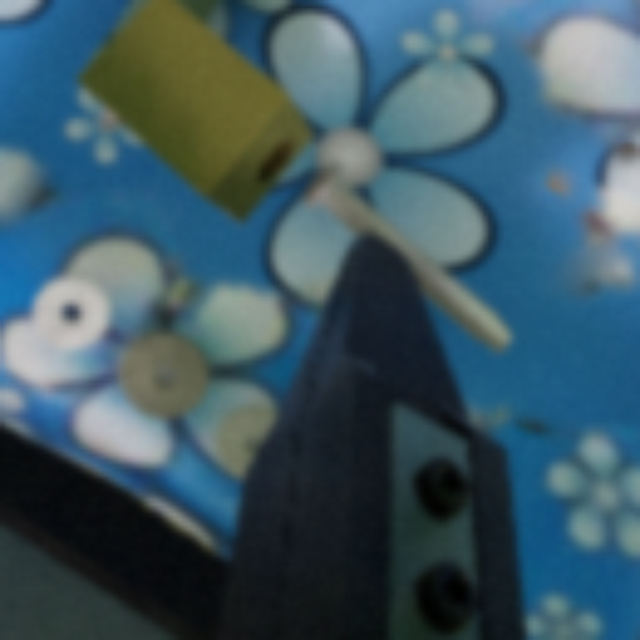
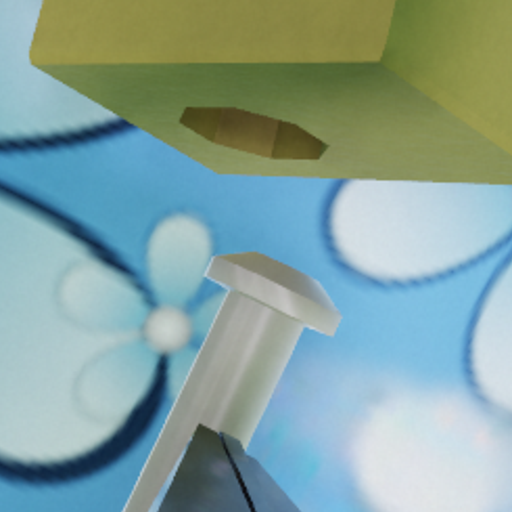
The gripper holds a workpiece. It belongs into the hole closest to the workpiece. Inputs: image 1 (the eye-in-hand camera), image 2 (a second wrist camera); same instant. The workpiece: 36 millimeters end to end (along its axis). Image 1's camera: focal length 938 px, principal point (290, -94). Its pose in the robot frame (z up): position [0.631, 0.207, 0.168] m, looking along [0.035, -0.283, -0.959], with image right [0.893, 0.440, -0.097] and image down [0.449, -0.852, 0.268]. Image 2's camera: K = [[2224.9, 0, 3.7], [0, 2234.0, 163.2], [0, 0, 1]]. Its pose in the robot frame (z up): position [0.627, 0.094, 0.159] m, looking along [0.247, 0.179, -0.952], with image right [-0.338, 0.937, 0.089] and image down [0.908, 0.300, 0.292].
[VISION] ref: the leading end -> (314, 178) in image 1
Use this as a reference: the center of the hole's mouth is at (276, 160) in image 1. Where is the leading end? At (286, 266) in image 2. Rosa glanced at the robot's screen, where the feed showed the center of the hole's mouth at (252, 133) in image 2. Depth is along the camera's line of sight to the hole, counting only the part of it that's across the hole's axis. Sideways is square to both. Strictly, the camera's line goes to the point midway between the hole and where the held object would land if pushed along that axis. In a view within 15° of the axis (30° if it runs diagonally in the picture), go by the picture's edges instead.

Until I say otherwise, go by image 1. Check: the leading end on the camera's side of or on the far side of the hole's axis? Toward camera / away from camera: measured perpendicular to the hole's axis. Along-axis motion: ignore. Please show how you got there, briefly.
Image 1: leading end at (314, 178), hole at (276, 160)
Image 2: leading end at (286, 266), hole at (252, 133)
Let g be the gap along the axis, d the offset away from image 1's camera, and s the offset downward in image 1
s ≈ -1.7 mm
In image 1 it looks 6.1 mm out along the axis: 0.96 g + 0.28 d = 6.1
In image 2 it looks 3.6 mm across the axis (right is positive): -0.74 d - 0.67 s = 3.6
Solving: g = 7.3 mm, d = -3.3 mm
Final answer: Camera's side
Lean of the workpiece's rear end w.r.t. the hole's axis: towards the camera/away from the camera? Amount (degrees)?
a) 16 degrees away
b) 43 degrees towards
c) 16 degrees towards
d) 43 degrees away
a
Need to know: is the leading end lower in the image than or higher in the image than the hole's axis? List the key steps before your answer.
Leading end at (314, 178), hole at (276, 160)
Gap along the axis ≈ 7.3 mm
Pushed straight in, it lands at (278, 147)
Its miss has a component of 11.0 px up in the image
Scale that way ≈ 6.58 px/mm
Offset = 11.0 / 6.58 = 1.7 mm
Final answer: Higher
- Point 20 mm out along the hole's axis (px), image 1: (376, 246)
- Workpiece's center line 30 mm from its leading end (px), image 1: (473, 315)
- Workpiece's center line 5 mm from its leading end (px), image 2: (247, 347)
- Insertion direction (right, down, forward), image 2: [0.26, -0.94, 0.23]
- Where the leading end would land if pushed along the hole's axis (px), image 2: (315, 144)
